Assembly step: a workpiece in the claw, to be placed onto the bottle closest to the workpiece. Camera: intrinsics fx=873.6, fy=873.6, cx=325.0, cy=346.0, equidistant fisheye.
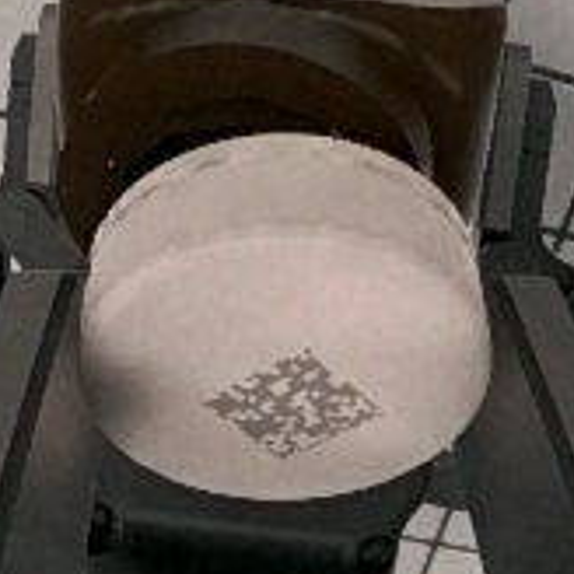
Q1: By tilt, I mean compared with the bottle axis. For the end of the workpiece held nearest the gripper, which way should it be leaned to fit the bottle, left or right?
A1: left

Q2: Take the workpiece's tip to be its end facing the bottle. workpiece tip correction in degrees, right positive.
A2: 9

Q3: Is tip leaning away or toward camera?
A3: toward

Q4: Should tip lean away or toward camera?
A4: away

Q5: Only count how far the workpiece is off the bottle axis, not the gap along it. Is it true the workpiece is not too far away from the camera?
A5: Yes

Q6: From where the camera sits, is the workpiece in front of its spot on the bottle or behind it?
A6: in front

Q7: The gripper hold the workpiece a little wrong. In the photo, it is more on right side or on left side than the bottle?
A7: Right side

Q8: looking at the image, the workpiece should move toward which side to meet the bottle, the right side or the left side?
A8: the left side

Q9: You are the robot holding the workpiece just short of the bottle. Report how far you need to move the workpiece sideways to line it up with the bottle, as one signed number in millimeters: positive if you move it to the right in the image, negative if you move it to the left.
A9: -5.7 mm
